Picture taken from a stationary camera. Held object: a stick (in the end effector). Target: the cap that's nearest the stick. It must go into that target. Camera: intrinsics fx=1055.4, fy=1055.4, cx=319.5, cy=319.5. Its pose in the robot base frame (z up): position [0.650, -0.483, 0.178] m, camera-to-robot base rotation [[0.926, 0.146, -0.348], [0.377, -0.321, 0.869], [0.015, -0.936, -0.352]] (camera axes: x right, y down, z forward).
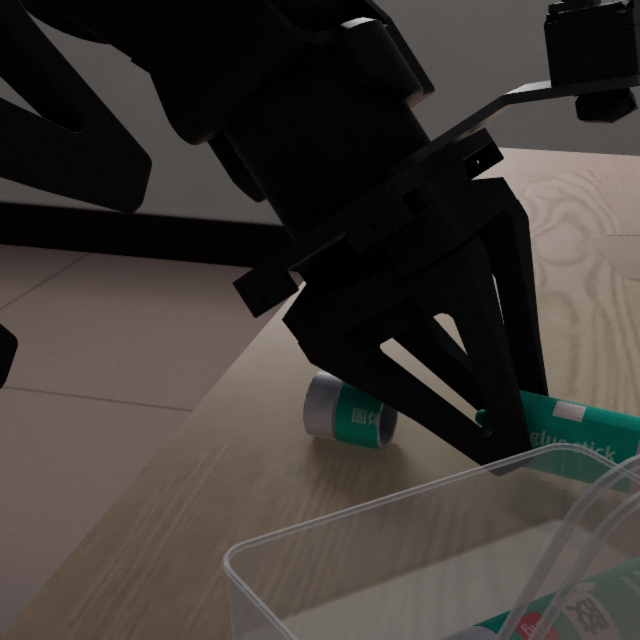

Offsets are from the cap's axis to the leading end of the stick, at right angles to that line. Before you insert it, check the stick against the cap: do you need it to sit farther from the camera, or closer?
Farther
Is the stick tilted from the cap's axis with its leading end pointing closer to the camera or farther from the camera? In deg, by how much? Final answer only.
farther, 0.3°
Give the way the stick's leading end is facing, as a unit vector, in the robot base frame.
[-1.00, 0.03, 0.04]
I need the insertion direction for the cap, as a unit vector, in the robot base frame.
[-1.00, 0.00, 0.00]
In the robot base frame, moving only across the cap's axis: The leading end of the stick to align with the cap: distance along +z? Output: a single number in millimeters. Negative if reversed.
-7.3
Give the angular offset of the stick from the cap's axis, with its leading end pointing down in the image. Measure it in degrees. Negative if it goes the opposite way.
-3.1
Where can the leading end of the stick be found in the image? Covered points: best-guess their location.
(475, 416)
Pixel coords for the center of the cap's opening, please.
(388, 416)
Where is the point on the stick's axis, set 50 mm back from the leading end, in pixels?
(622, 450)
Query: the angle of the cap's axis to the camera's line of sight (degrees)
74.1°
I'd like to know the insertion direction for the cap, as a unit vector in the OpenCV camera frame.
[-0.93, -0.14, 0.35]
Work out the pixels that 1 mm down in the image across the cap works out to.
2.8
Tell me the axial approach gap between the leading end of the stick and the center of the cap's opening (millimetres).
31.8 mm
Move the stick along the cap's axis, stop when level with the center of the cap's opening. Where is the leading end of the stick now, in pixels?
(387, 400)
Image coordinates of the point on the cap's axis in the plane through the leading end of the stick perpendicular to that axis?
(475, 432)
